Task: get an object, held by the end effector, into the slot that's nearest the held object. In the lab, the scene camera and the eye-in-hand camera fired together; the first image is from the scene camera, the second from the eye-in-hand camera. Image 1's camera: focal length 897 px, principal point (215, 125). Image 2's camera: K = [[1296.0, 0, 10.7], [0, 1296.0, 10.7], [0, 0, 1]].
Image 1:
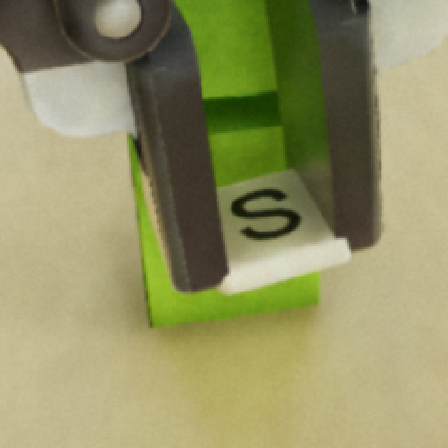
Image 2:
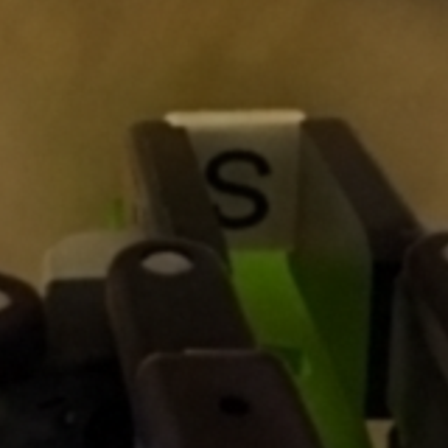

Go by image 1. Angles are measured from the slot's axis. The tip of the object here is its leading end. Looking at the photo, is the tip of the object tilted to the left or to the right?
To the left.

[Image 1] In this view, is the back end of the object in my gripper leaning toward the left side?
No

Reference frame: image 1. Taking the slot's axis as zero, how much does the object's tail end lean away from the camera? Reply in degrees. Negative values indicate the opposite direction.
1

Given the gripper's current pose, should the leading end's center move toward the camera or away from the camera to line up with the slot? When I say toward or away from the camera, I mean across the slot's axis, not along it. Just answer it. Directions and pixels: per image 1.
toward

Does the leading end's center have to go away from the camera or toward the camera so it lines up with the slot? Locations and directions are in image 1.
toward

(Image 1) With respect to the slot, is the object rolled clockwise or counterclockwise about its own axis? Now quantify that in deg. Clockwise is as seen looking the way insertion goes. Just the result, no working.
counterclockwise, 6°

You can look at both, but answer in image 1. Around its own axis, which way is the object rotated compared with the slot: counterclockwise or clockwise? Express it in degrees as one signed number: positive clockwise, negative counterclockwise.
-6
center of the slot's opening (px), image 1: (226, 114)
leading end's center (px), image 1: (248, 190)
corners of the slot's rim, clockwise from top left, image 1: (160, 104), (290, 88), (290, 124), (163, 140)
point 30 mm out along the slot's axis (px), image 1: (264, 225)
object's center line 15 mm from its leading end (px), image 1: (277, 250)
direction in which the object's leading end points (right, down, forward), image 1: [-0.23, -0.48, 0.84]
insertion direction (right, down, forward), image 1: [-0.15, -0.49, 0.86]
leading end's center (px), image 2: (231, 246)
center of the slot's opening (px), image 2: (230, 354)
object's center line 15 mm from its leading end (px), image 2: (236, 143)
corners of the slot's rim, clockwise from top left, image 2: (151, 332), (305, 349), (312, 377), (152, 360)
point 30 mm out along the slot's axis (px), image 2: (261, 147)
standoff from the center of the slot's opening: 12.5 mm
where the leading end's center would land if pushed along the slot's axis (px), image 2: (219, 327)
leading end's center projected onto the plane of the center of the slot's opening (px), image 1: (234, 148)

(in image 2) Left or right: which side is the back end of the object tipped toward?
Left

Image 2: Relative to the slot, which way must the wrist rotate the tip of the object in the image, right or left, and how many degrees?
Left, 5 degrees
